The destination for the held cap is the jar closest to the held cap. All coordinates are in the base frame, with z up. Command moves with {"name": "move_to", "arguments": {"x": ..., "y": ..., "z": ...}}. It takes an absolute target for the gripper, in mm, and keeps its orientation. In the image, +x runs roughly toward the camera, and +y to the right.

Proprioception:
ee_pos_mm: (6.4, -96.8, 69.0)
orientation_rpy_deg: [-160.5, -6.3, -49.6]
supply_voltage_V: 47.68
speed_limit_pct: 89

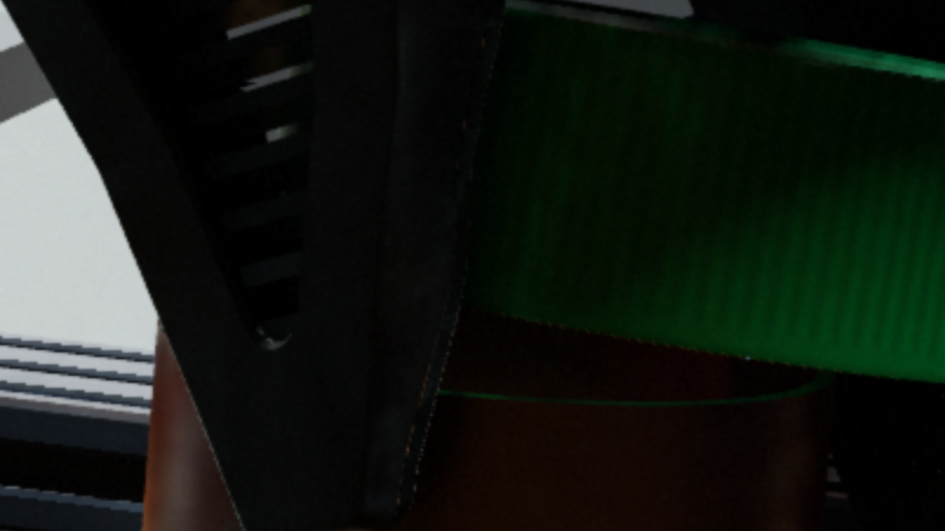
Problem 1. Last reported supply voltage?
47.68 V

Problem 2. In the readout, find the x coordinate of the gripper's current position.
6.4 mm

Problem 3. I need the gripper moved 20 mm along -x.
{"name": "move_to", "arguments": {"x": -13.6, "y": -96.8, "z": 69.0}}
